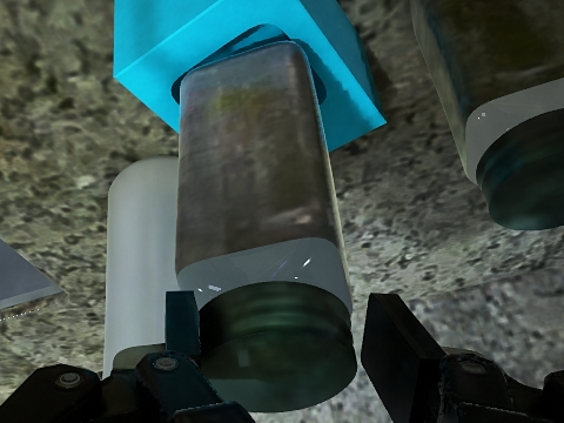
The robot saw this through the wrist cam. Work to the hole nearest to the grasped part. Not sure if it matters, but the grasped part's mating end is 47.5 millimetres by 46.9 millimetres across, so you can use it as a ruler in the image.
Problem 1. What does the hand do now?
Tilt the grasped part's back end 6 degrees away from the camera, pivoting on its leading end. Twist it 19 degrees counterclockwise, as seen from its back end. Shift the grasped part 0.6 mm away from the camera. Then push it straight in.
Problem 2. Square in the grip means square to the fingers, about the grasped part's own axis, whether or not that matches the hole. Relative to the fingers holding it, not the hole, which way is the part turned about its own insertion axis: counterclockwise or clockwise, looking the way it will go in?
Counterclockwise
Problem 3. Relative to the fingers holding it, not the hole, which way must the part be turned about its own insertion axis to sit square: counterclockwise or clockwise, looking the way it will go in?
Clockwise
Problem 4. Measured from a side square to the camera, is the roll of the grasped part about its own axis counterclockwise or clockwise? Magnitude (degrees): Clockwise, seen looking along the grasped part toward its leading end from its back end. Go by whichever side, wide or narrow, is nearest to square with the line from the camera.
counterclockwise, 9 degrees
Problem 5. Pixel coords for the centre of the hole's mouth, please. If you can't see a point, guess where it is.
(249, 93)
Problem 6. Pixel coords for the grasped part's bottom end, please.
(252, 103)
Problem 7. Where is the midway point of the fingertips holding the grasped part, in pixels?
(276, 325)
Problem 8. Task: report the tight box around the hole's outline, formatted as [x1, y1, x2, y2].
[160, 13, 336, 155]
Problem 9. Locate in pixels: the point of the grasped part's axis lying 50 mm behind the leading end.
(263, 197)
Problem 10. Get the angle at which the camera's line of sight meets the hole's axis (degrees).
42 degrees
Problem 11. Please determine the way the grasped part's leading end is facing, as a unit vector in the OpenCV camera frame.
[-0.01, -0.79, 0.61]
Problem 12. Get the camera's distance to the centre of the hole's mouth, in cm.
24.9 cm
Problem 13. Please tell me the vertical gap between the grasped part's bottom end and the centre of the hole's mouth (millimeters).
5.9 mm
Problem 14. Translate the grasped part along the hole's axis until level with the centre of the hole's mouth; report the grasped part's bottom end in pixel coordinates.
(250, 92)
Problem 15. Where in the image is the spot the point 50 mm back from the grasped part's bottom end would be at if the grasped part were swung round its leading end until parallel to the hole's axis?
(268, 207)
